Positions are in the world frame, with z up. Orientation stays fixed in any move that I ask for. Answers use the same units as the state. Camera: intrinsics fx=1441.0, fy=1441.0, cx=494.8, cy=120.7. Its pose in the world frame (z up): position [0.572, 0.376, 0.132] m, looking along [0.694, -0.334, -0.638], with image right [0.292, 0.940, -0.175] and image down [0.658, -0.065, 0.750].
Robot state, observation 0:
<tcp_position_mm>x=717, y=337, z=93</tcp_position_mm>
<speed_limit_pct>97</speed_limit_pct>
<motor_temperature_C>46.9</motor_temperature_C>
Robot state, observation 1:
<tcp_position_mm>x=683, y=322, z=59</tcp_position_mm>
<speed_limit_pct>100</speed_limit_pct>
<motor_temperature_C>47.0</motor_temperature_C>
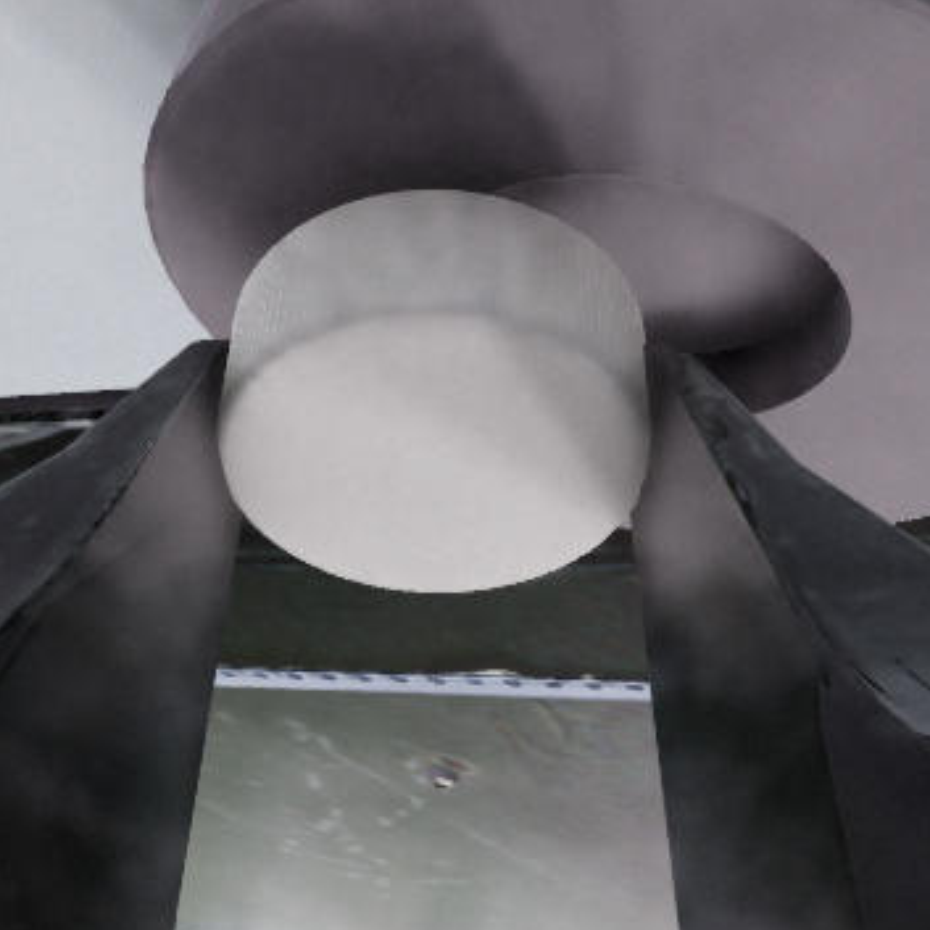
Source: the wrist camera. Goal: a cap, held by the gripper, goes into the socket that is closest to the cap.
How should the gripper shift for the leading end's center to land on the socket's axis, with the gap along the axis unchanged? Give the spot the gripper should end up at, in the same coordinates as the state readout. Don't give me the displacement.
x=689, y=340, z=59
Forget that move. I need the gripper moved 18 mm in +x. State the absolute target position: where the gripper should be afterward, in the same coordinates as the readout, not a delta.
x=701, y=322, z=59
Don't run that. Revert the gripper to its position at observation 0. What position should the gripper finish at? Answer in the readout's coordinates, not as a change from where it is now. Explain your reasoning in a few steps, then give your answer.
Now at x=683, y=322, z=59
Move by x=34, y=15, z=34
x: 683 + 34 = 717
y: 322 + 15 = 337
z: 59 + 34 = 93
So: x=717, y=337, z=93
